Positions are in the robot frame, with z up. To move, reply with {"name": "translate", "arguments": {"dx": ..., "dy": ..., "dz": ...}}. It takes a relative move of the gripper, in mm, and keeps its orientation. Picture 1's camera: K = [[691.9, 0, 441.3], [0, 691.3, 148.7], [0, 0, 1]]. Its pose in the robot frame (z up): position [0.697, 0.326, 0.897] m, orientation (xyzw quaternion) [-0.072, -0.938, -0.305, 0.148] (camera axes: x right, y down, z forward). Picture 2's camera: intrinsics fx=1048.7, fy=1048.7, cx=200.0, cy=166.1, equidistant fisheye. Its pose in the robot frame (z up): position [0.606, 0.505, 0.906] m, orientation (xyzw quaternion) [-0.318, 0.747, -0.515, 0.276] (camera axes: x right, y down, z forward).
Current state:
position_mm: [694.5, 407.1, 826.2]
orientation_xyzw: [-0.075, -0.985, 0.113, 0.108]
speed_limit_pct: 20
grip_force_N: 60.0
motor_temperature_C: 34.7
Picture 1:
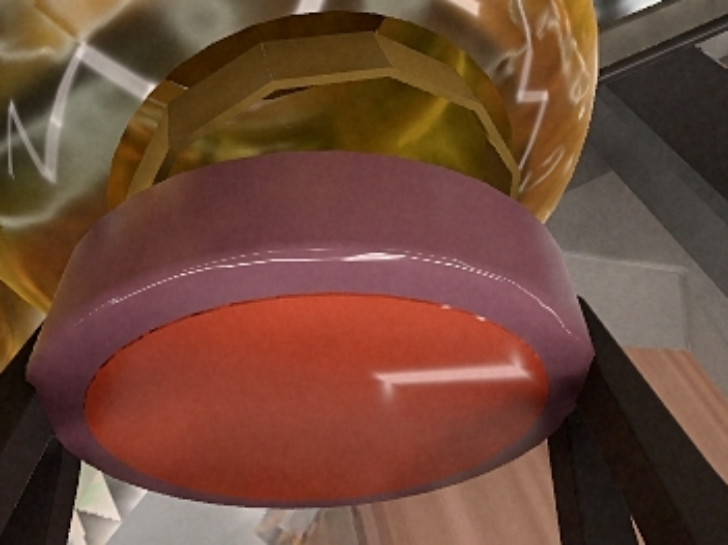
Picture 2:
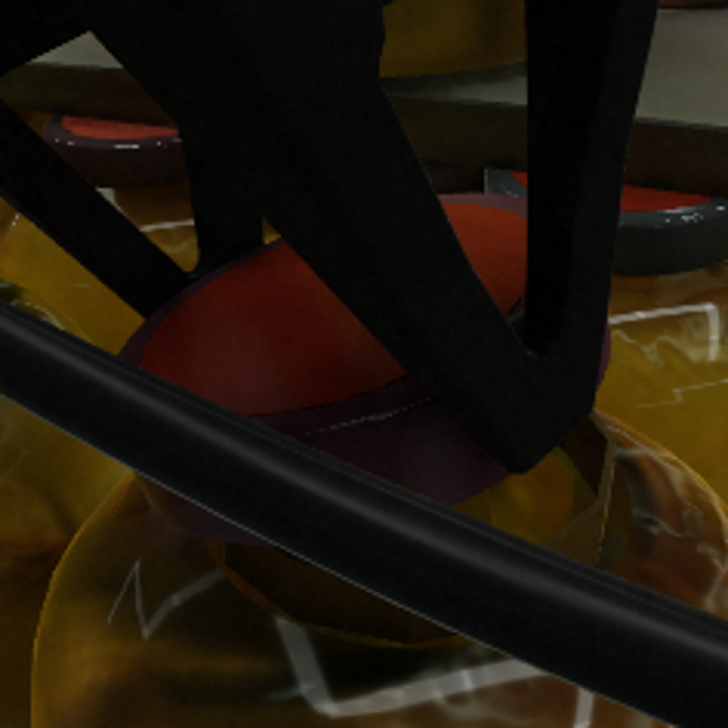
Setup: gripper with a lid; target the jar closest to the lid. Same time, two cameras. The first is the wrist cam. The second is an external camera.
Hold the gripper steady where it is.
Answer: {"name": "translate", "arguments": {"dx": 0.0, "dy": 0.0, "dz": 0.0}}

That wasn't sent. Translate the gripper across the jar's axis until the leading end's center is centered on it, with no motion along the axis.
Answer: {"name": "translate", "arguments": {"dx": -4.6, "dy": -4.8, "dz": 0.0}}
